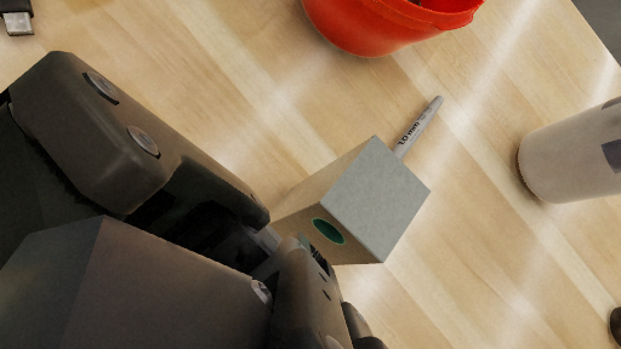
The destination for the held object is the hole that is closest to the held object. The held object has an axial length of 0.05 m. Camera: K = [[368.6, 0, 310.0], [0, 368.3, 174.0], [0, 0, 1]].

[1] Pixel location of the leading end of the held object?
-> (313, 251)
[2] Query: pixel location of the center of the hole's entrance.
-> (328, 230)
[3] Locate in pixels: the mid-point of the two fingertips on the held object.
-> (294, 267)
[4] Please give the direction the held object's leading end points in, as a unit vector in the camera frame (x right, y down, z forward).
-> [0.70, -0.61, 0.38]
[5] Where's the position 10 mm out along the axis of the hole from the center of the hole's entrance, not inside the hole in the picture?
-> (313, 249)
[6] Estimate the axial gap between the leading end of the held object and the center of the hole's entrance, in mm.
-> 10.6 mm
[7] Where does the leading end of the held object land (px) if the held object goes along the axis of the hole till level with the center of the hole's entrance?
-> (328, 231)
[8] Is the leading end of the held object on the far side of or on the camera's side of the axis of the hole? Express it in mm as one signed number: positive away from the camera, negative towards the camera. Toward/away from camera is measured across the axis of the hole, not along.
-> 0.0
